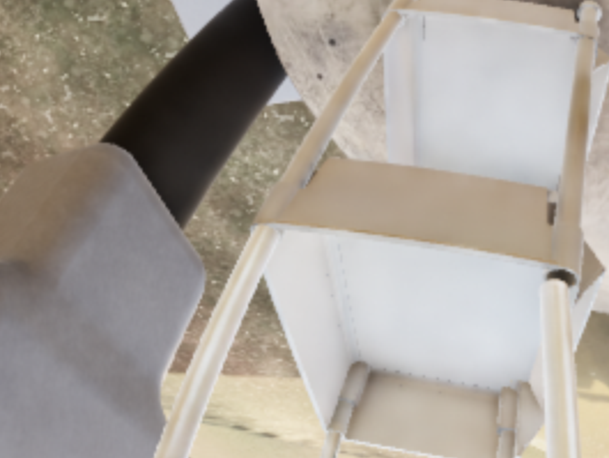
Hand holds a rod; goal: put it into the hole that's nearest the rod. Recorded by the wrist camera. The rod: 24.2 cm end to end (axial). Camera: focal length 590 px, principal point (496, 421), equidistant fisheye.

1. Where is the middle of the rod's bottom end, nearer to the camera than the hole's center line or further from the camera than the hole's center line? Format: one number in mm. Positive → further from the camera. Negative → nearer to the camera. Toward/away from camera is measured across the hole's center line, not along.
+3.4
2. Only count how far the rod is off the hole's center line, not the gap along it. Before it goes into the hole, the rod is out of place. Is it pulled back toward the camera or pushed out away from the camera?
Pushed out
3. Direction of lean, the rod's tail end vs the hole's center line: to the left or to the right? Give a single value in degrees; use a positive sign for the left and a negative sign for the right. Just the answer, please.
-9
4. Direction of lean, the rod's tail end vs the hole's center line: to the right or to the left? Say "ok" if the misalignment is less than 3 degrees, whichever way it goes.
Right
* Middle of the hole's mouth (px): (561, 279)
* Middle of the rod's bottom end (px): (553, 288)
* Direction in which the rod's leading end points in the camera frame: [0.00, -0.89, 0.46]
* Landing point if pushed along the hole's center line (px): (554, 283)
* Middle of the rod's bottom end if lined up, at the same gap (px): (560, 284)
